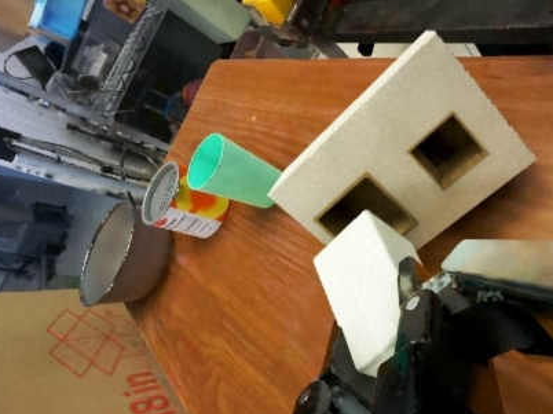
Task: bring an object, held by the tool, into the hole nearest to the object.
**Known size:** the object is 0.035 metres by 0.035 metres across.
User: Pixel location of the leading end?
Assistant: [363, 250]
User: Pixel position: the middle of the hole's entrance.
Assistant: [366, 221]
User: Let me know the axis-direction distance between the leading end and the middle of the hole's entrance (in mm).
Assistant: 19.8
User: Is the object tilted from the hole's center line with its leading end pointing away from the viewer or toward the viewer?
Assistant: Toward
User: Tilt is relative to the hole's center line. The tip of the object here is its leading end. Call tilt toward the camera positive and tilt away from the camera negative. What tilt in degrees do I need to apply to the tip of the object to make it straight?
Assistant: -8°
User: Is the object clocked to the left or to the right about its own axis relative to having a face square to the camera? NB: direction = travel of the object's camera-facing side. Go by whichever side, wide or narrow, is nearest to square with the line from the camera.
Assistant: Left
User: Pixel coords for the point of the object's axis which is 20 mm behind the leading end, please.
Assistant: [377, 280]
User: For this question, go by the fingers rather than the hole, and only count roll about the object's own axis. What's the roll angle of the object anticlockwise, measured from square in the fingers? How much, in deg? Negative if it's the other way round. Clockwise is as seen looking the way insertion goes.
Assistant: 1
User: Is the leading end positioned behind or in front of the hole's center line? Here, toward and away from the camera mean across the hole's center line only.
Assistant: Behind
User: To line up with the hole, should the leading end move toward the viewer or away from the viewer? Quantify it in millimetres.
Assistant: 4.5 mm toward
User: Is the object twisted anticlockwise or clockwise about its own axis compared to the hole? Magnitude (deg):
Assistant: 1 degree clockwise
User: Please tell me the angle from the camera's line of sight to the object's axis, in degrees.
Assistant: 45
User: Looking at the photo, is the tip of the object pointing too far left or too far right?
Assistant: It's pointing too far left.
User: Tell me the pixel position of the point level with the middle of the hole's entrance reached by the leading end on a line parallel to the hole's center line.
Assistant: [365, 229]
